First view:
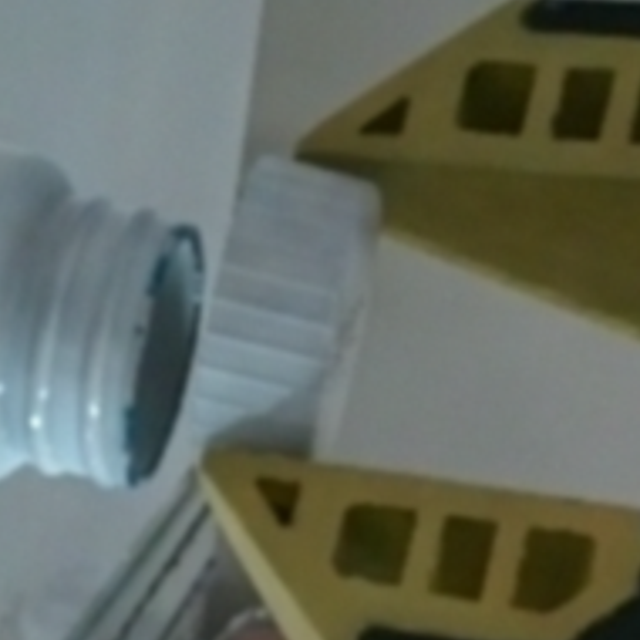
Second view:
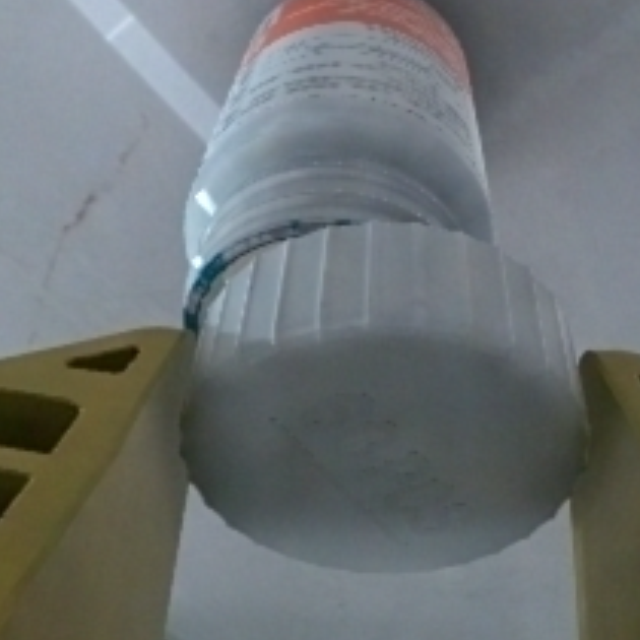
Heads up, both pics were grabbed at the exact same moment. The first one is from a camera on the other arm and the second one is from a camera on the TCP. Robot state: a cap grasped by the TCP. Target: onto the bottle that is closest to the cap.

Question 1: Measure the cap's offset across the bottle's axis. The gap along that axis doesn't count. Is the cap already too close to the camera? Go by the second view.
Yes

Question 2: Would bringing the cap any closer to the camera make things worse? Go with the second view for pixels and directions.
Yes

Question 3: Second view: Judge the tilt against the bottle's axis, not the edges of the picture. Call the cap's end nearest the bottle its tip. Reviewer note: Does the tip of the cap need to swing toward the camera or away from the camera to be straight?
The tip needs to swing 2° away from the camera.

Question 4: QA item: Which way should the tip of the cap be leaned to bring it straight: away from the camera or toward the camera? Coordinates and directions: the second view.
The tip should be leaned 2° away from the camera.

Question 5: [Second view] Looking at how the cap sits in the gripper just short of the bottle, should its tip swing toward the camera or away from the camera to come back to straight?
Its tip should swing 2° away from the camera.

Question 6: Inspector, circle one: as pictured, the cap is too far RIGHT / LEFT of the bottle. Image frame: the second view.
Right
